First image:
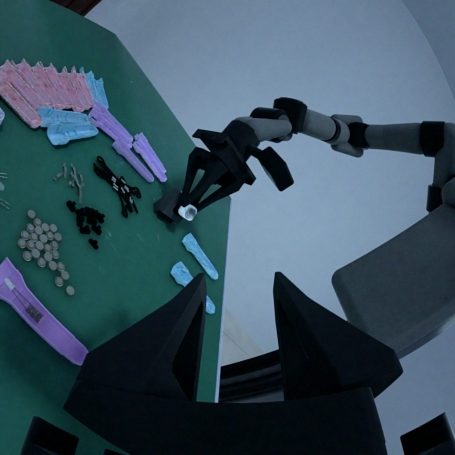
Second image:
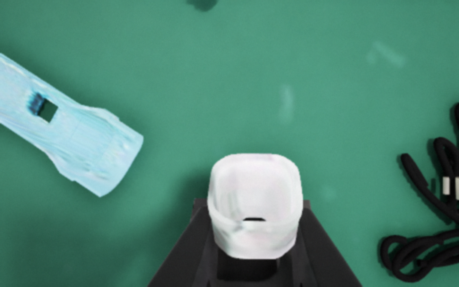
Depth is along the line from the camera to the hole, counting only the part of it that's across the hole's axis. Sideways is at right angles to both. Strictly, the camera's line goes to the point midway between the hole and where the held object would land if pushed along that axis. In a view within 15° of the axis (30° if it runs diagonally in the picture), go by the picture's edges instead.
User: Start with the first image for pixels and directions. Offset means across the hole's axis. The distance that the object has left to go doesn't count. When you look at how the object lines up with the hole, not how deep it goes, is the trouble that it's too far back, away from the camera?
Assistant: No
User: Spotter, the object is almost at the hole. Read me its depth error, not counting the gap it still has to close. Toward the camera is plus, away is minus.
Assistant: +3.4 mm
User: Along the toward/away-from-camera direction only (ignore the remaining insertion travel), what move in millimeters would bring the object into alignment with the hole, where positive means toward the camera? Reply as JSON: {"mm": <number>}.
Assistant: {"mm": -3.4}
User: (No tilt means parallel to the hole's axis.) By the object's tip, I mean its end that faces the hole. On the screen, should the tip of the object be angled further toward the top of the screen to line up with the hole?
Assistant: Yes
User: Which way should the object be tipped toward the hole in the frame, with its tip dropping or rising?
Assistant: rising
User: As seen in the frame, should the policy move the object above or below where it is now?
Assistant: Below
